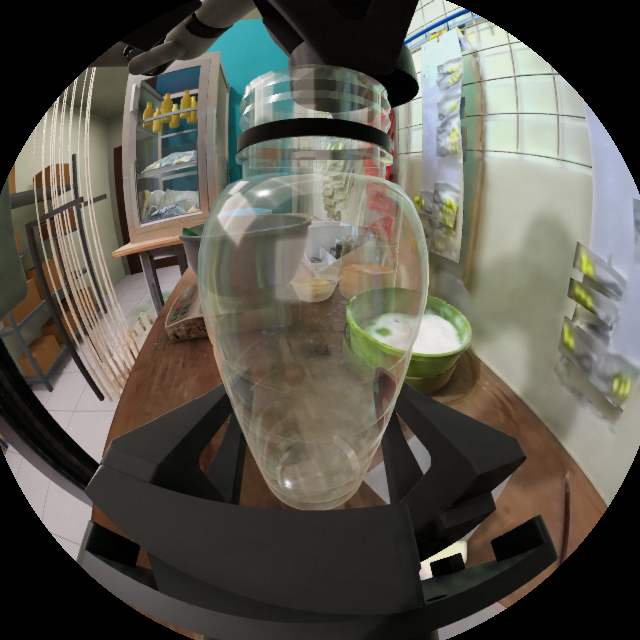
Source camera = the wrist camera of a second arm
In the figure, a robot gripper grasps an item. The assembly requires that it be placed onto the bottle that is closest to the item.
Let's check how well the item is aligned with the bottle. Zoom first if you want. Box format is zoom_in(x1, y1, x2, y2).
zoom_in(160, 0, 500, 340)
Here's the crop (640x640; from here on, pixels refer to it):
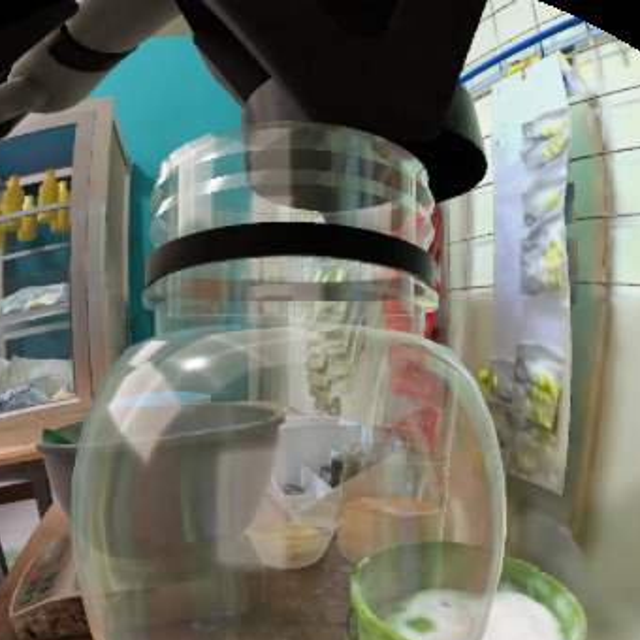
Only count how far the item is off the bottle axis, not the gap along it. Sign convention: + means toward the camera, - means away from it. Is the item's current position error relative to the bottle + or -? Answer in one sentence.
The error is -.
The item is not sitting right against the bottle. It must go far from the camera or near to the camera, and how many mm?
Near to the camera, by 11.3 mm.
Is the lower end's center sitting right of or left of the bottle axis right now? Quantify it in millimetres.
right, 11.0 mm
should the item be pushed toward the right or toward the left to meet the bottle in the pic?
toward the left
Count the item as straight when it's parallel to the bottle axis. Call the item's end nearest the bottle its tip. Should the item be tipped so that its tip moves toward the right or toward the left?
Its tip should move toward the left.
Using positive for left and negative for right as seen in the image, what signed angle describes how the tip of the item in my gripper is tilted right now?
-6°
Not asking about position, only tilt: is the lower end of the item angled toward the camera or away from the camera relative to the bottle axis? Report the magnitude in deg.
toward, 4°
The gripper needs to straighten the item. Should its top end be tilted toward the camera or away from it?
toward
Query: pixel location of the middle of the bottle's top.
(292, 179)
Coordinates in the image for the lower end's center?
(367, 173)
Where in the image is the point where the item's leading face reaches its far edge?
(360, 212)
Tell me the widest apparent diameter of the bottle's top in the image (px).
270 px
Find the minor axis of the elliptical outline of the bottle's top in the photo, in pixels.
94 px
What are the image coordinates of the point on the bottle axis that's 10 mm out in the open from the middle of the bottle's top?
(293, 124)
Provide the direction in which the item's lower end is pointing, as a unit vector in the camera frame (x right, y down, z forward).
[0.09, 0.88, 0.46]
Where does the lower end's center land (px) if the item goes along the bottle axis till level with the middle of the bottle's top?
(367, 205)
